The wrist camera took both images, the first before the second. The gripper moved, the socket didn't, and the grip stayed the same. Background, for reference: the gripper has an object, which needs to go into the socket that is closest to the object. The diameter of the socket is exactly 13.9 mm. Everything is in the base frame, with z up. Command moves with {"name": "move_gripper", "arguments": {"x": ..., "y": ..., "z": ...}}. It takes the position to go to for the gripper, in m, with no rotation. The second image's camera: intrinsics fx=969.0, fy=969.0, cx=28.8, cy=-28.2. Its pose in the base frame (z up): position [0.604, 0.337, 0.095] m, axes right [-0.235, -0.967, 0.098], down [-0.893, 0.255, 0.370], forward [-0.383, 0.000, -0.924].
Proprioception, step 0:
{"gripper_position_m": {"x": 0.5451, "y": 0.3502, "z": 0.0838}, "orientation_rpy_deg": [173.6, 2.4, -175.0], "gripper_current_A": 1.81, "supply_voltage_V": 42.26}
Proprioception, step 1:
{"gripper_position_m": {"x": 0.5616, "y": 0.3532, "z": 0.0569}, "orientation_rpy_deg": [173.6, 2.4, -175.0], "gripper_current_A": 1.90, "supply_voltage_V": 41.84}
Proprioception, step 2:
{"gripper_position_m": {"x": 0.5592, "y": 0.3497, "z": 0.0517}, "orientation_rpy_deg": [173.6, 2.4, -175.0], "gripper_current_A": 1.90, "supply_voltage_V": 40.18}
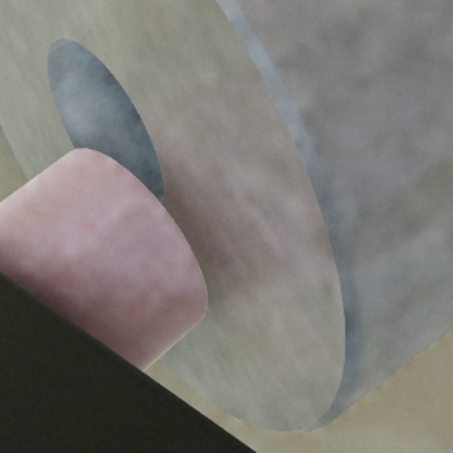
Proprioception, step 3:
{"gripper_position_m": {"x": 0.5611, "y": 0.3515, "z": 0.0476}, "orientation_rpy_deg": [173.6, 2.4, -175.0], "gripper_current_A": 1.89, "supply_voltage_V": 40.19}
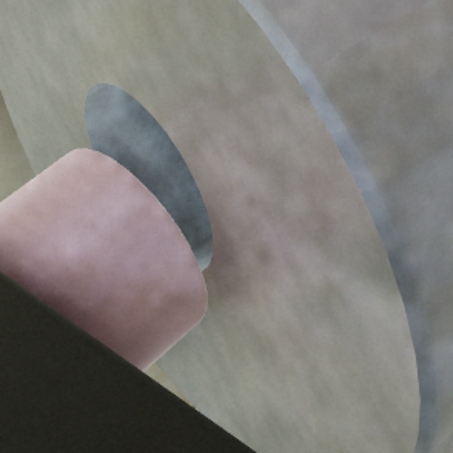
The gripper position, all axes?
{"x": 0.5611, "y": 0.3515, "z": 0.0476}
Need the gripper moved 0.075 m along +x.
{"name": "move_gripper", "arguments": {"x": 0.6361, "y": 0.3515, "z": 0.0476}}
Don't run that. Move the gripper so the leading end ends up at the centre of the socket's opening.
{"name": "move_gripper", "arguments": {"x": 0.5629, "y": 0.3501, "z": 0.0448}}
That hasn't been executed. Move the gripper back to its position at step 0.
{"name": "move_gripper", "arguments": {"x": 0.5451, "y": 0.3502, "z": 0.0838}}
